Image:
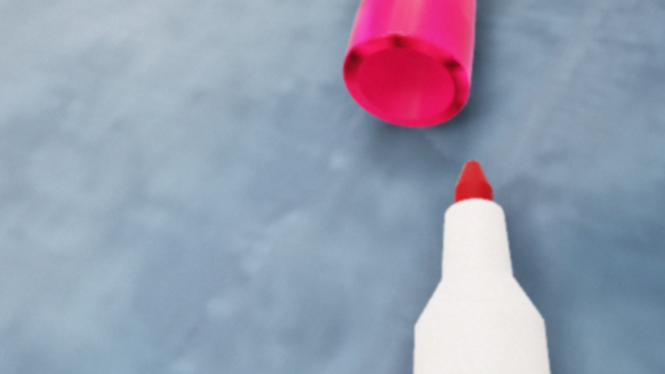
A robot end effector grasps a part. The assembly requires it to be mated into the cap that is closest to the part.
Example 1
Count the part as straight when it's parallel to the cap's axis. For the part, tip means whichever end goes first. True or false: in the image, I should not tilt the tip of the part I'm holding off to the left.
True
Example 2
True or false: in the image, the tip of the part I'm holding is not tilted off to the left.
False
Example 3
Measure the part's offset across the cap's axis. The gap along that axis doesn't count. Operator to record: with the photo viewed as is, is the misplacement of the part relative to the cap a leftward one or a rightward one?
Rightward
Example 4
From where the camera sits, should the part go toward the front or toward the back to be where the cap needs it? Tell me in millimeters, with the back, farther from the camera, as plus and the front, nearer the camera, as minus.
+3.6 mm
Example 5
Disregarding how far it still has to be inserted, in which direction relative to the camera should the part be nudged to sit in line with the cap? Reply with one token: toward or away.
away
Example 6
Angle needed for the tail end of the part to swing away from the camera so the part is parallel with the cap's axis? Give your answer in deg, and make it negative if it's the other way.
2
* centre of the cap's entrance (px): (406, 86)
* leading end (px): (472, 163)
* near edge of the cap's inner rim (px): (408, 48)
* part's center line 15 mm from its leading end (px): (477, 281)
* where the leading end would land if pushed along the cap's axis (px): (479, 77)
